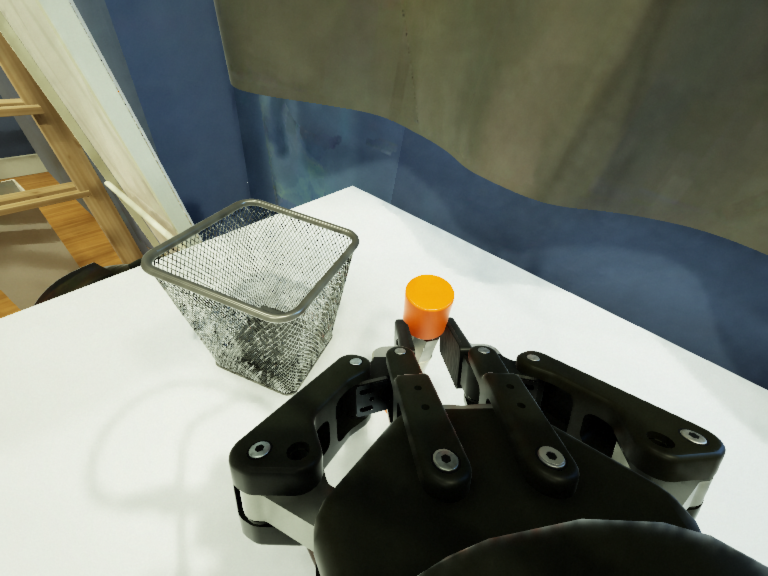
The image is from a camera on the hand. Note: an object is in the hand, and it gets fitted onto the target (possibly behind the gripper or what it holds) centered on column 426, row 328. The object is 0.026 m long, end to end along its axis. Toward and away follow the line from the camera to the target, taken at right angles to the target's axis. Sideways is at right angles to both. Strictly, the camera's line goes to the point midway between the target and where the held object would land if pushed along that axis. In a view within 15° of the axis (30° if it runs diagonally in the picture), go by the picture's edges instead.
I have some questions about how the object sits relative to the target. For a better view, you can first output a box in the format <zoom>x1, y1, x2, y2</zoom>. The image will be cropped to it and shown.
<zoom>380, 270, 480, 370</zoom>
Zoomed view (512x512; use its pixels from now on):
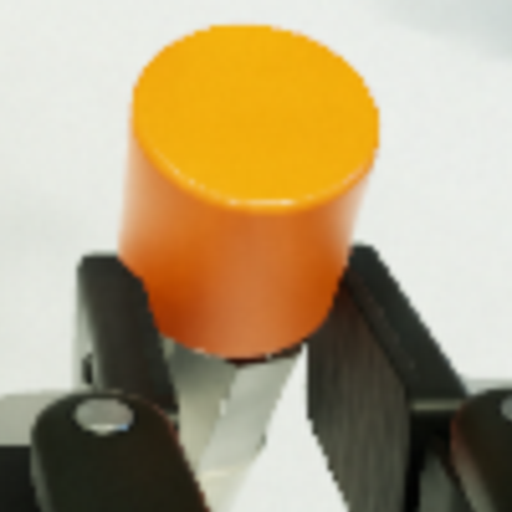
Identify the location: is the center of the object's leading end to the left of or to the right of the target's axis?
left
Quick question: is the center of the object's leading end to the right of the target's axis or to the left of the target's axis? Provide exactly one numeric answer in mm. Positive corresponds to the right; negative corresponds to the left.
-2
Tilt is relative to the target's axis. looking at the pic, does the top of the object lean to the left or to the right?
left
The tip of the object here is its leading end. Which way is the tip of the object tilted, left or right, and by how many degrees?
Right, 6 degrees
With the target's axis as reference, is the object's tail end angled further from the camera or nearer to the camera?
nearer
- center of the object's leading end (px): (227, 266)
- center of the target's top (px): (237, 297)
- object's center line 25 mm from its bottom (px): (254, 118)
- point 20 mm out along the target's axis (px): (285, 175)
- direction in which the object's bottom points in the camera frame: [0.00, 0.66, 0.75]
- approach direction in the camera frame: [-0.15, 0.72, 0.67]
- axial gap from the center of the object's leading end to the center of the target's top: 5 mm
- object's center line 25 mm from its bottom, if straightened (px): (289, 102)
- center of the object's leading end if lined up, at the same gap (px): (248, 269)
